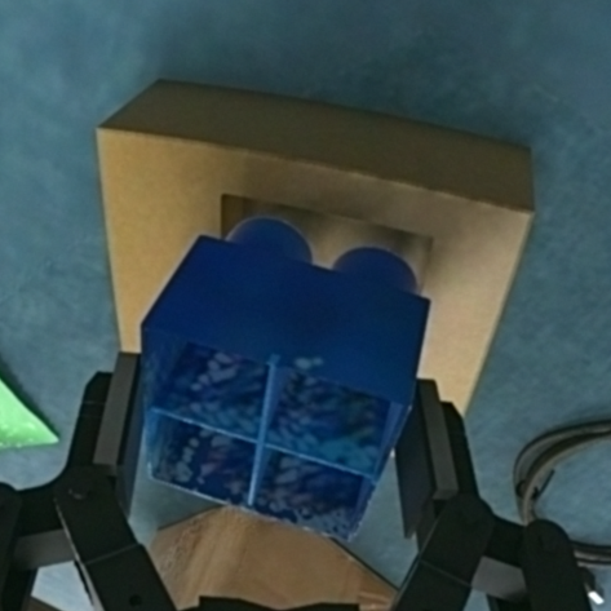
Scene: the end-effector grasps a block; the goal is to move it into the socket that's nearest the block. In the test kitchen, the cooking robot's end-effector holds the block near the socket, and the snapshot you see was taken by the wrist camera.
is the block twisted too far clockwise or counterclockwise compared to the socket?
clockwise

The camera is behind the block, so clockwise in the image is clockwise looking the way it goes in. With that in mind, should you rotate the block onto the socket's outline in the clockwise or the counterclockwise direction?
Rotate it in the counterclockwise direction.

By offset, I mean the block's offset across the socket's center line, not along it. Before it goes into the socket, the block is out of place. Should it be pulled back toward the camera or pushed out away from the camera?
Pushed out

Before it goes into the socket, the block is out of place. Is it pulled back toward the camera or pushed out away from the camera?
Pulled back

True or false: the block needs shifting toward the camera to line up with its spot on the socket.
False
